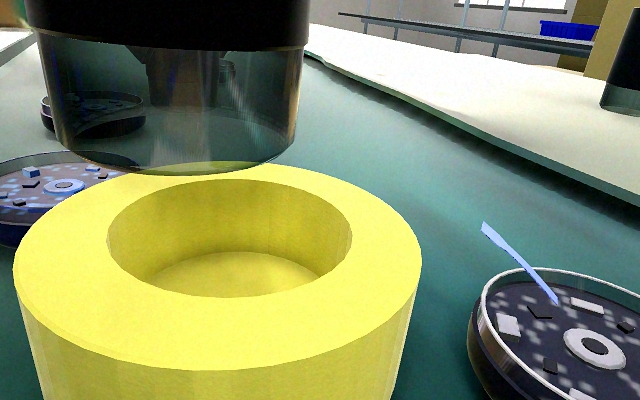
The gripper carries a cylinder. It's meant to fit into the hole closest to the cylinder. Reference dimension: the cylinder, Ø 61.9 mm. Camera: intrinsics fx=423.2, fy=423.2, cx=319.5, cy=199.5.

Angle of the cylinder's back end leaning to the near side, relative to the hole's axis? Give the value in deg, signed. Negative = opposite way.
0
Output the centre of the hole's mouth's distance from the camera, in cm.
12.1 cm
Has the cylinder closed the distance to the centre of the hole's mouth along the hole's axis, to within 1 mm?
No
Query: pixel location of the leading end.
(185, 138)
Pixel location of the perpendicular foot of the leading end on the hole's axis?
(237, 149)
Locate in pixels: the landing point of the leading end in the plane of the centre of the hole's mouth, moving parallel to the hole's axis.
(189, 211)
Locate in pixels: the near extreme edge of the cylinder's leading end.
(179, 178)
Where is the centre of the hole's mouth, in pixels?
(236, 223)
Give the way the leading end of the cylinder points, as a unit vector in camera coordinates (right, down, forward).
[-0.09, 0.91, 0.41]
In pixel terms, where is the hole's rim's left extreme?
(108, 227)
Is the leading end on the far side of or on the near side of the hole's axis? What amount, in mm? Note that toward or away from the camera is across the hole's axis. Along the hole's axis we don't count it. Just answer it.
8 mm to the far side
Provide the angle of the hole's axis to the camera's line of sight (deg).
61
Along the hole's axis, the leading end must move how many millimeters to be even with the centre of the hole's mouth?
22 mm
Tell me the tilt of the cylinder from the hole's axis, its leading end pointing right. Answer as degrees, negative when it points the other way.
0
